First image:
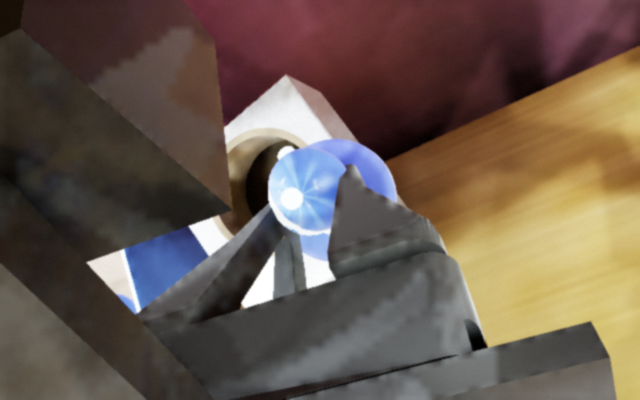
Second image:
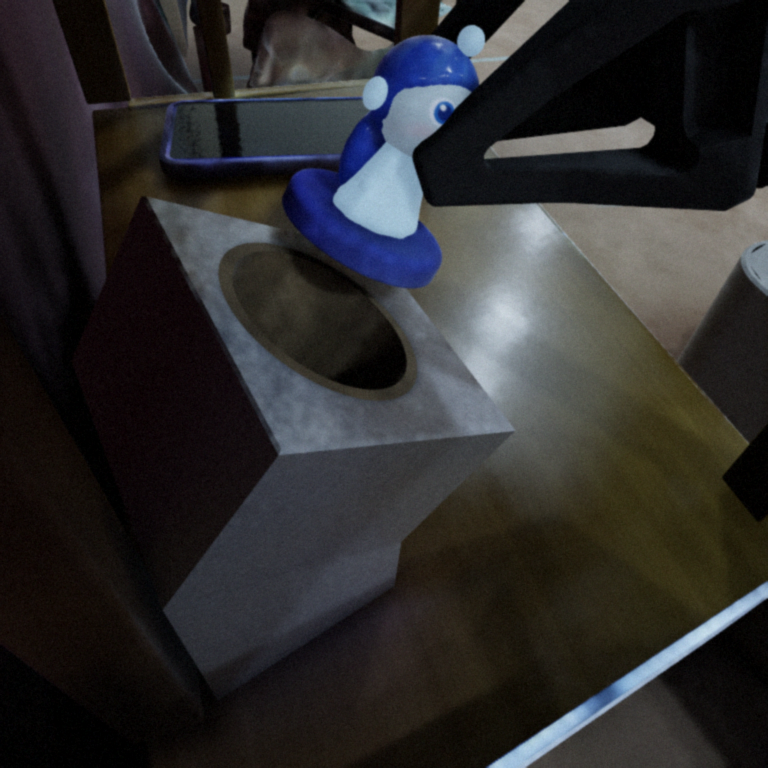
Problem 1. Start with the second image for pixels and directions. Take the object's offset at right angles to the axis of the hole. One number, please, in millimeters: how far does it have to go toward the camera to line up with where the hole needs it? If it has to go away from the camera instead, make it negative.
+32 mm
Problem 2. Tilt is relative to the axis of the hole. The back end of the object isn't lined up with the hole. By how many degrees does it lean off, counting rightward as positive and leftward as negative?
-5°
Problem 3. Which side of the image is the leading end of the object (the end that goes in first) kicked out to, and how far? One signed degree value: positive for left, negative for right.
-5°
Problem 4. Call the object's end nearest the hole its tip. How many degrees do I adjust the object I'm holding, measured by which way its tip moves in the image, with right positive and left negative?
-5°
